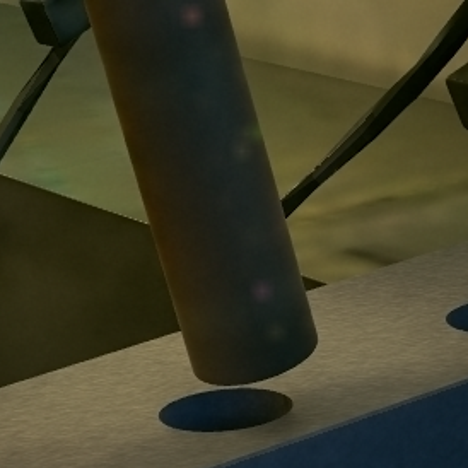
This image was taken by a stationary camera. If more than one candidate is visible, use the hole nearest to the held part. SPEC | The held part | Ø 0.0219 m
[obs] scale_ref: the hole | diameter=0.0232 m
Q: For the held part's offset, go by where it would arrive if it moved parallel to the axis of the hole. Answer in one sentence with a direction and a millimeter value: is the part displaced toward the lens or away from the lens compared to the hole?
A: It is displaced 4.8 mm toward the lens.

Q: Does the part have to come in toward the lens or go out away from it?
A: out

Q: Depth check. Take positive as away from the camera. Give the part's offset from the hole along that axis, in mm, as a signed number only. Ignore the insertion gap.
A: -4.8

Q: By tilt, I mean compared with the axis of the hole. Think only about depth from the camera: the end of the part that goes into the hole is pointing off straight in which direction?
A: Away from the camera

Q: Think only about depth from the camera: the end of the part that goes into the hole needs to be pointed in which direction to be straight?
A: Toward the camera

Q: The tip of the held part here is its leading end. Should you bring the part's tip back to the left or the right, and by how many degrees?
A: The left, 10°

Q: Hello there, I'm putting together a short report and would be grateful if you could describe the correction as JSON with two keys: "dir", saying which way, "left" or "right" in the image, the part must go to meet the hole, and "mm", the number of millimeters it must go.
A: {"dir": "left", "mm": 6.0}

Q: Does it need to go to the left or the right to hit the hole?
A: left
